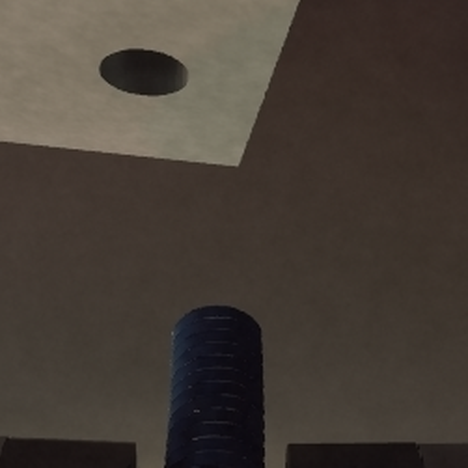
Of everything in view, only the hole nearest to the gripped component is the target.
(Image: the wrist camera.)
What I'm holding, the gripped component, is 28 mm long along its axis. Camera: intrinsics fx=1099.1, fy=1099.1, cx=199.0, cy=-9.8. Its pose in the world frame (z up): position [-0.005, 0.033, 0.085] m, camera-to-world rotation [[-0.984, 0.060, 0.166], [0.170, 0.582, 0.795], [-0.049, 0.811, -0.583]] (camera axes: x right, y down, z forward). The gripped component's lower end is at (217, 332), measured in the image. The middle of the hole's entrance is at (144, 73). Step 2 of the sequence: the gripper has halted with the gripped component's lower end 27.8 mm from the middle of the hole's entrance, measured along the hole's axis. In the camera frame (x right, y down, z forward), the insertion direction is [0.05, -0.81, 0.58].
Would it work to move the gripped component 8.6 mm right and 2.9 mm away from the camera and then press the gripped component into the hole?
No. That move goes the wrong way. Swing the gripped component's rear end 23° away from the camera, pivoting on its leading end. Shift the gripped component 8.6 mm left and 2.9 mm away from the camera. Then slide it straight in.
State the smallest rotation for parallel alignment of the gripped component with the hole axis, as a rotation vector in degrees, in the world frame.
[-23, 4, 0]
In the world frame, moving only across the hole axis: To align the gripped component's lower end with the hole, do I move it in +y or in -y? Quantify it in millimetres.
1.0 mm +y
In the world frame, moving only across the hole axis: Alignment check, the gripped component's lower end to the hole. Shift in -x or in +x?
+x
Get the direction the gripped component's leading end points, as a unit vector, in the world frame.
[0.07, 0.39, -0.92]
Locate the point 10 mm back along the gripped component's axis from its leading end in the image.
(213, 429)
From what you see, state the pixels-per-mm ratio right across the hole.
9.5
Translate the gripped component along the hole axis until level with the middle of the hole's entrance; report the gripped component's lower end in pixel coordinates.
(228, 64)
